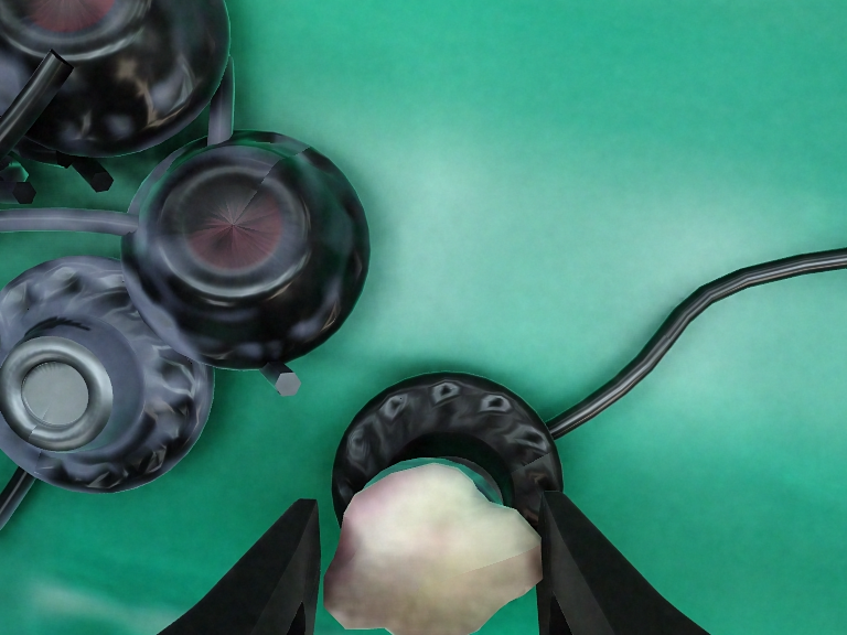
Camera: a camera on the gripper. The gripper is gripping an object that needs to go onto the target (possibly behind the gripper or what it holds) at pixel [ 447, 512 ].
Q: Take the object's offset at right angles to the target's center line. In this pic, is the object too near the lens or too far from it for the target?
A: Too far
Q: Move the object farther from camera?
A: No
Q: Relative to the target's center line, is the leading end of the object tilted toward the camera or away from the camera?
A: Toward
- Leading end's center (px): x=428, y=534
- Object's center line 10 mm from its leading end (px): x=427, y=566
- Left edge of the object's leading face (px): x=347, y=534
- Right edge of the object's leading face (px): x=509, y=535
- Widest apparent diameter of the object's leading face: 163 px
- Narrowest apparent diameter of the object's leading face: 151 px
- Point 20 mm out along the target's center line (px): x=449, y=567
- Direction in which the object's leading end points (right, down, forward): [0.03, -0.17, 0.99]
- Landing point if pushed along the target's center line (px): x=428, y=523
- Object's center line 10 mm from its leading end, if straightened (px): x=427, y=563
